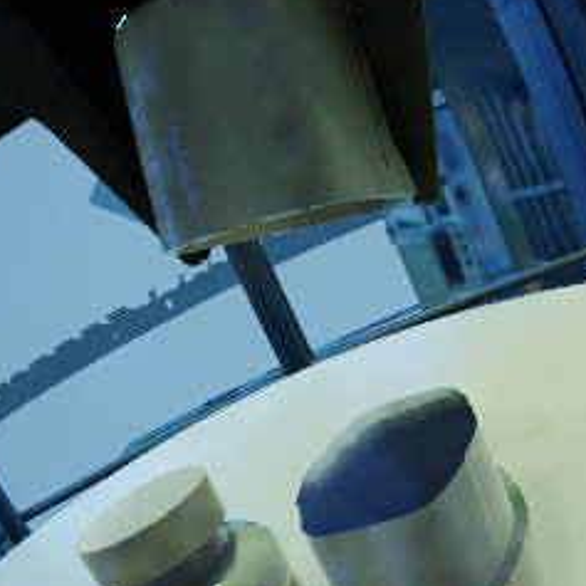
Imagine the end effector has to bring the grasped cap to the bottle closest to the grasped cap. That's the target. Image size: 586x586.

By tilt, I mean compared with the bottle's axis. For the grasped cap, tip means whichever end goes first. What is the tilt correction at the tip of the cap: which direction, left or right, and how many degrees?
Right, 10°
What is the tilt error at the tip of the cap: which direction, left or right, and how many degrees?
Left, 10°
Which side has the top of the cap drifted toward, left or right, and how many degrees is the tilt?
Right, 10°
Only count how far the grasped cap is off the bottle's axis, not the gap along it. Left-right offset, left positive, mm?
-2 mm
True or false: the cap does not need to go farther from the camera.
True
